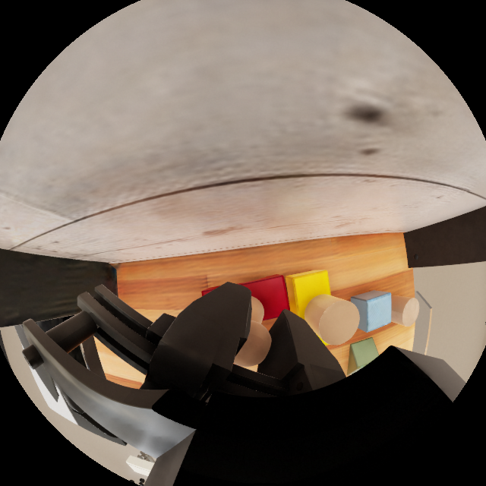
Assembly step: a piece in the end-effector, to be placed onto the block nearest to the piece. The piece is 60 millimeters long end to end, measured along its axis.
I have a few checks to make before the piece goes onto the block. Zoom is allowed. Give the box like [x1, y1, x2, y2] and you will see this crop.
[170, 210, 330, 370]
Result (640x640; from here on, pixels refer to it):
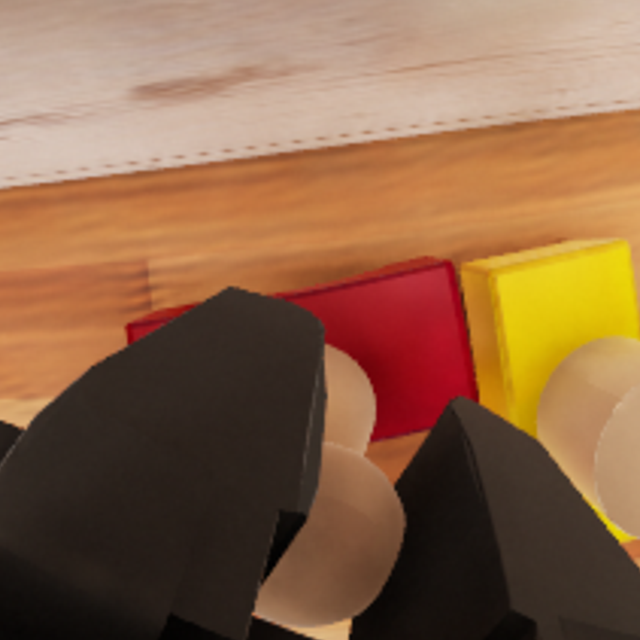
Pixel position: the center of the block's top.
x=303, y=376
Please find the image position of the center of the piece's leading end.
x=303, y=410
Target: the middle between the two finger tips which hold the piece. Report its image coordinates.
x=343, y=430
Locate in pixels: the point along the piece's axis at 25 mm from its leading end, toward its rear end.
x=305, y=457
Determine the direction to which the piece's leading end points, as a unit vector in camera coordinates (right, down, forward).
[0.01, 0.12, 0.99]
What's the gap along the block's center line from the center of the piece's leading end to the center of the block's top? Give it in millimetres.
Hard to tell from nearly end-on: roughly 0 to 9 mm. A look from the side would settle it.
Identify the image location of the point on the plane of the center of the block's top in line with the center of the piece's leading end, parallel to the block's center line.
x=304, y=403
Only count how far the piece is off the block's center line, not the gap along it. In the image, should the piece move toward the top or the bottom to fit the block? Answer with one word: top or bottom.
top
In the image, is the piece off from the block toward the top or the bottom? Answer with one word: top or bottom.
bottom
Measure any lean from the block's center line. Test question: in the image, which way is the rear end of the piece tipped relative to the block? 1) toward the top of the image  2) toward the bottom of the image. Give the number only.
2
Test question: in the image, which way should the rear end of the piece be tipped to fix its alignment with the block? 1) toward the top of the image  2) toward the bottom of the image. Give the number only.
1
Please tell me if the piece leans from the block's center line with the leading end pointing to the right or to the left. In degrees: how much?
2 degrees left
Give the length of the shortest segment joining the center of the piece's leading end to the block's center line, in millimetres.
5
